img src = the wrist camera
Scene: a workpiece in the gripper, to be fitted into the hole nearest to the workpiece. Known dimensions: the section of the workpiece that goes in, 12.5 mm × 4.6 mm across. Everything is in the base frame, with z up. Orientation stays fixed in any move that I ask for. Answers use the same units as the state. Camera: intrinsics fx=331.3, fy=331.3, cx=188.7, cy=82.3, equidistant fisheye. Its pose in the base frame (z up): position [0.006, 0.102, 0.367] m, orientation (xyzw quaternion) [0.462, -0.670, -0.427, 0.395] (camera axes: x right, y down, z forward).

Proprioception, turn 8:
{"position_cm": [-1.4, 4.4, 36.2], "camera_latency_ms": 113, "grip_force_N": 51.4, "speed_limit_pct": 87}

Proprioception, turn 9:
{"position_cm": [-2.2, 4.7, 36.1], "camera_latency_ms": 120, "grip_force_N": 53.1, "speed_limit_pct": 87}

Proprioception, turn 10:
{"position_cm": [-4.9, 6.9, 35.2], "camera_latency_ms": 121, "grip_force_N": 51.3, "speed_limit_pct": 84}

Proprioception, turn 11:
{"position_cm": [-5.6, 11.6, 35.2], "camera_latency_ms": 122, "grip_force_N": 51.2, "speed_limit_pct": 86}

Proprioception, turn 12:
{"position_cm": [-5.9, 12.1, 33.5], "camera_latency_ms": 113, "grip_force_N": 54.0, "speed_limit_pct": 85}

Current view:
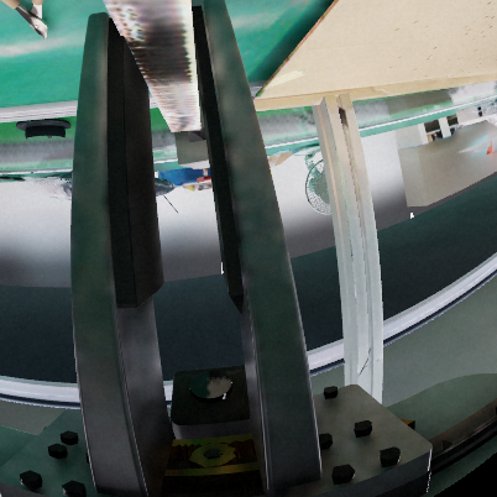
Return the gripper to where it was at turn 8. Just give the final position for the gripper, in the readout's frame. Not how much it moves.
[-1.4, 4.4, 36.2]
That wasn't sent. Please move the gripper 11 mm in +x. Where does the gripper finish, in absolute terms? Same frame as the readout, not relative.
[-4.8, 12.1, 33.5]
